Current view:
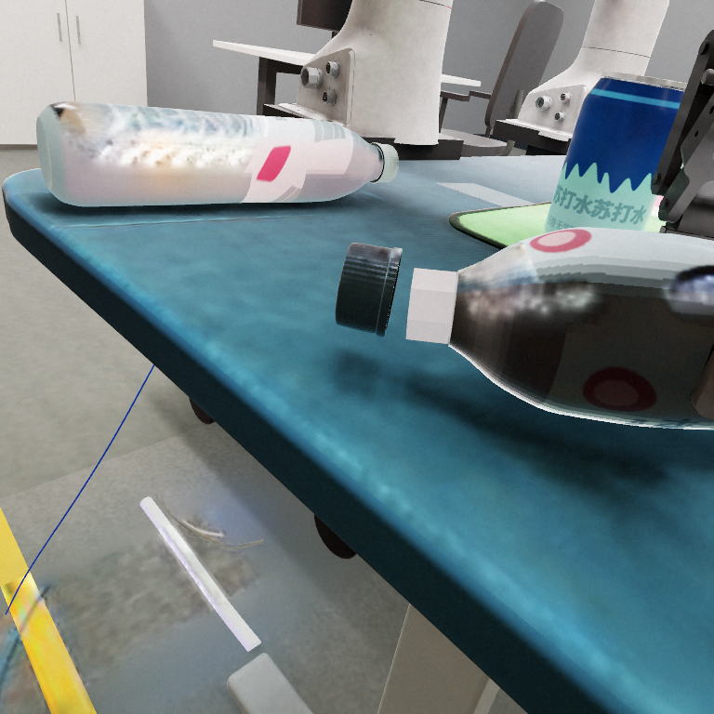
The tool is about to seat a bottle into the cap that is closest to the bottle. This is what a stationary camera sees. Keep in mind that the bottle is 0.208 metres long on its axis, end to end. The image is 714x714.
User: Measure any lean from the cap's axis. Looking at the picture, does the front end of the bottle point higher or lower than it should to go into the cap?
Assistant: lower
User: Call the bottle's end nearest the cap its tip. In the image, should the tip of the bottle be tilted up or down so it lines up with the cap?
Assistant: up
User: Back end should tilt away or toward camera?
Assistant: away
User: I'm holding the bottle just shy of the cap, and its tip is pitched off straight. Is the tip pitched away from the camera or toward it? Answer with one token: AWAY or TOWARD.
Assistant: AWAY
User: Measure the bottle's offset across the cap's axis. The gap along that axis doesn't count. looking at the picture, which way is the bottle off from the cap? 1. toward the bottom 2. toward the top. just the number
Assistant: 1
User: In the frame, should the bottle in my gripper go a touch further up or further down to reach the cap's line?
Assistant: up
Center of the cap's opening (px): (393, 293)
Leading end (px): (410, 303)
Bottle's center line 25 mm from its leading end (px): (478, 311)
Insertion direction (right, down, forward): [-0.98, -0.20, 0.06]
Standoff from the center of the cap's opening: 7.0 mm
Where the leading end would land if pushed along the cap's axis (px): (392, 300)
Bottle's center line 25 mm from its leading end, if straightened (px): (476, 316)
